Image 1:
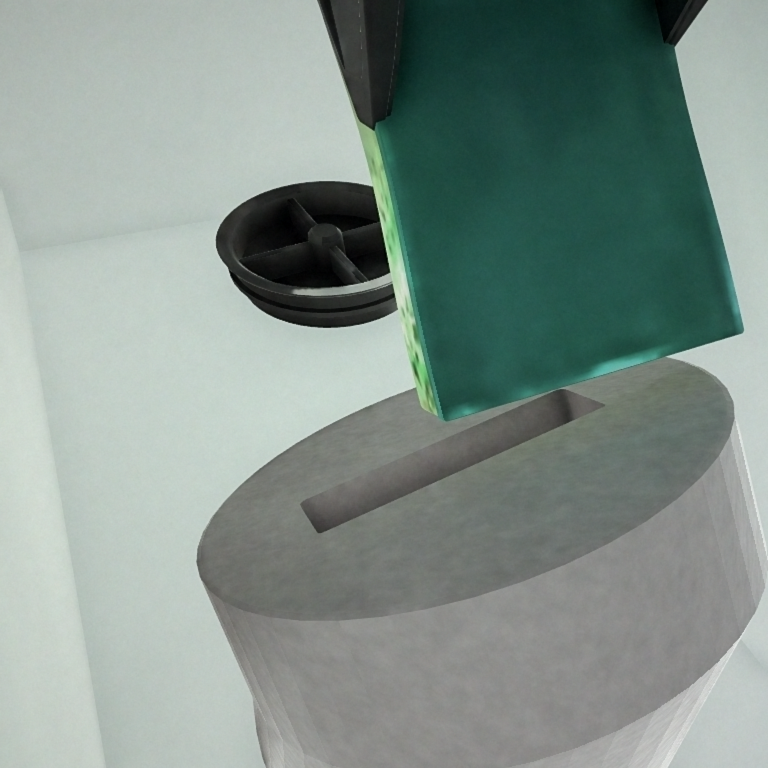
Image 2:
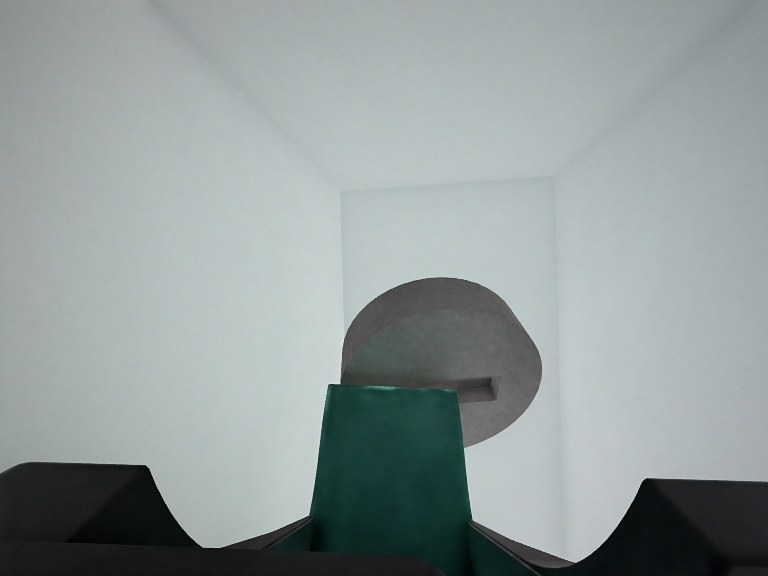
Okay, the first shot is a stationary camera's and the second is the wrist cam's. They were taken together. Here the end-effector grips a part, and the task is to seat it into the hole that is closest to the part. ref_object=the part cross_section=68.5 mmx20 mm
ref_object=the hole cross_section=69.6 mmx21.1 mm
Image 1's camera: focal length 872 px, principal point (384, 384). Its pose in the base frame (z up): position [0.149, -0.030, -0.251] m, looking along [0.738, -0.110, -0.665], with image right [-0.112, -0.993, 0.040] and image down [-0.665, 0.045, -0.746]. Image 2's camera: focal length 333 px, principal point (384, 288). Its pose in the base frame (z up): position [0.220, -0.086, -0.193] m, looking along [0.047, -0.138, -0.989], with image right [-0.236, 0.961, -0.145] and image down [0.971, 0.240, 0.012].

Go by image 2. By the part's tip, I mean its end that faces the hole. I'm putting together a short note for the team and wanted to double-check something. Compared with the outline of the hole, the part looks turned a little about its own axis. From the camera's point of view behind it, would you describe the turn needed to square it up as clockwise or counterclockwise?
Counterclockwise
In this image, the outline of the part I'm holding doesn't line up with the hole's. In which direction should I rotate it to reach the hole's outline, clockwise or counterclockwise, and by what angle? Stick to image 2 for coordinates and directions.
Counterclockwise, 4.0°.
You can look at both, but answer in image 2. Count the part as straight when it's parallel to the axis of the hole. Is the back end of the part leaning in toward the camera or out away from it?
away
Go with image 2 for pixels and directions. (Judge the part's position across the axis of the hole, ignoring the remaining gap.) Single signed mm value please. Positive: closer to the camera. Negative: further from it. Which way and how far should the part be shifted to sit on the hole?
-15.4
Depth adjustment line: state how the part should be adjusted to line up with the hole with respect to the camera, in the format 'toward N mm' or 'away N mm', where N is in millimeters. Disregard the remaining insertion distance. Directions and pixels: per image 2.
away 15.4 mm
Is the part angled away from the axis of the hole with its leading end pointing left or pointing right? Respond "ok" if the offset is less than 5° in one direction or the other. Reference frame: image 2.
right
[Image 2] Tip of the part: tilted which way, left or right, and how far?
6.7° to the right
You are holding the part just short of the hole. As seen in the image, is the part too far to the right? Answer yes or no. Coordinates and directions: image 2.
No
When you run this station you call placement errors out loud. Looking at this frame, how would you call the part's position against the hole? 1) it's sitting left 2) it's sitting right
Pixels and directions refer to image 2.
1
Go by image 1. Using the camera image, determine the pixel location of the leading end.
(580, 374)
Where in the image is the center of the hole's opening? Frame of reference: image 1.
(450, 454)
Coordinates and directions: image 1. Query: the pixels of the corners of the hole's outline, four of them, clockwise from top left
(298, 502), (561, 387), (607, 405), (318, 534)
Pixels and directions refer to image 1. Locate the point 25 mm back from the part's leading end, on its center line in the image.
(553, 261)
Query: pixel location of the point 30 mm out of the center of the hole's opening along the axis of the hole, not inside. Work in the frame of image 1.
(409, 331)
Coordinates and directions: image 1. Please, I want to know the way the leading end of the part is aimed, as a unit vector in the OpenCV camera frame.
[0.26, 0.96, 0.13]
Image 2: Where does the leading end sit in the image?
(391, 396)
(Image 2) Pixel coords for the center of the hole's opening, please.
(441, 393)
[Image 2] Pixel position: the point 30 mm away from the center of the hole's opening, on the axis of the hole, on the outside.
(453, 438)
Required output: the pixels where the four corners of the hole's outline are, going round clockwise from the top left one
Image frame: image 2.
(382, 385), (501, 375), (496, 400), (383, 409)
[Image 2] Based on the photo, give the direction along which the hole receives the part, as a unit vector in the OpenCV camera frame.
[-0.06, -0.51, 0.86]
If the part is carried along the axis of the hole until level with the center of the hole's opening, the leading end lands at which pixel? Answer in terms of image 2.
(390, 383)
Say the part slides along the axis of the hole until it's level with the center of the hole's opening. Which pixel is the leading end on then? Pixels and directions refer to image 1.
(591, 413)
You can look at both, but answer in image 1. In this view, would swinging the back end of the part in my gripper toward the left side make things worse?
No
